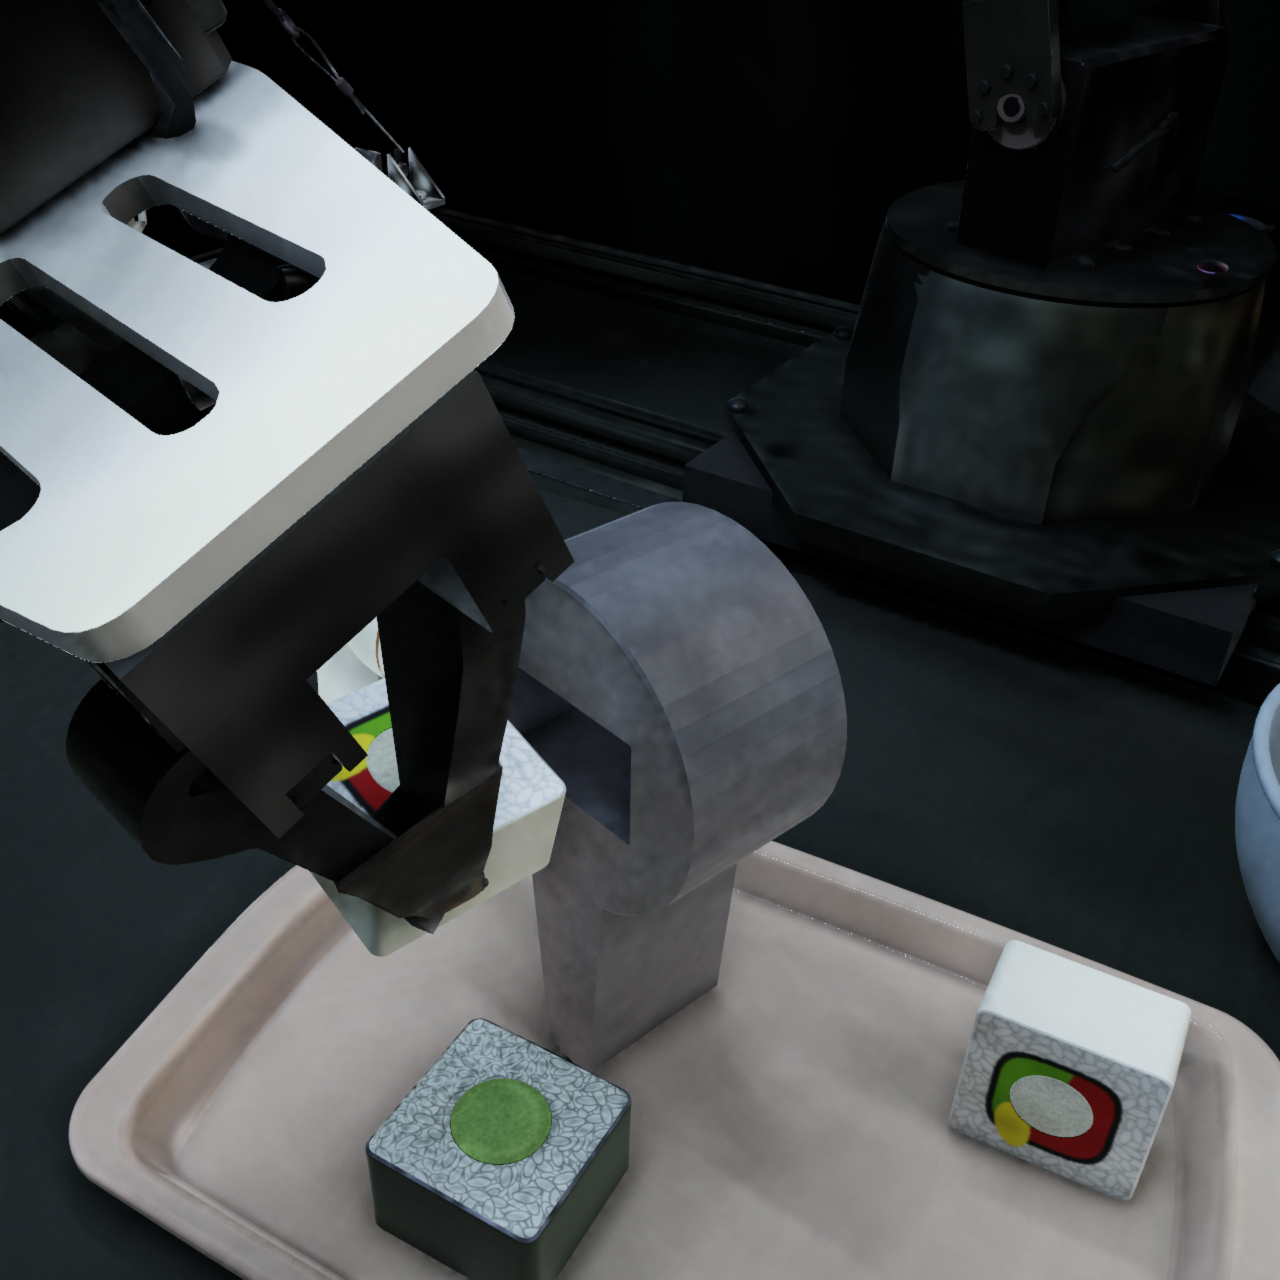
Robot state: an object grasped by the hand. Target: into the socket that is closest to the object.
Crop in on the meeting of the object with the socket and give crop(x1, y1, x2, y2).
crop(410, 580, 740, 910)
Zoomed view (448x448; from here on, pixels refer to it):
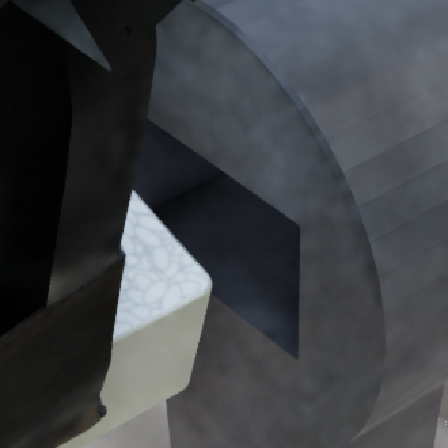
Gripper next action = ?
Roll the object 16 deg anticlockwise, as seen from its rear end. Move the object 3 mm toward the bottom of the picture and 3 mm toward the viewer. Then slide it straight in.
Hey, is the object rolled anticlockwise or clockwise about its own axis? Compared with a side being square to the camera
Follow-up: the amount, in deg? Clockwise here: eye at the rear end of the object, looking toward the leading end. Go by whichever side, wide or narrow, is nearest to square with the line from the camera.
Anticlockwise, 31 deg
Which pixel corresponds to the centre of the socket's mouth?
(204, 225)
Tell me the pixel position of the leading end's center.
(122, 237)
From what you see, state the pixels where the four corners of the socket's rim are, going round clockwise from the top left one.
(115, 95), (300, 225), (298, 361), (122, 224)
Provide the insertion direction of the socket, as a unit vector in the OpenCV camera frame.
[0.75, -0.35, 0.56]
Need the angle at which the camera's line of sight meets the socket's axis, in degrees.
61 deg
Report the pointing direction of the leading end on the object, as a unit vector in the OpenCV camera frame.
[0.75, -0.36, 0.56]
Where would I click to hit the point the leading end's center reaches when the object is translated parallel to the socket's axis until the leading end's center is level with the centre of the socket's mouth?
(184, 206)
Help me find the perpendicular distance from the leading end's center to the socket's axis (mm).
4 mm
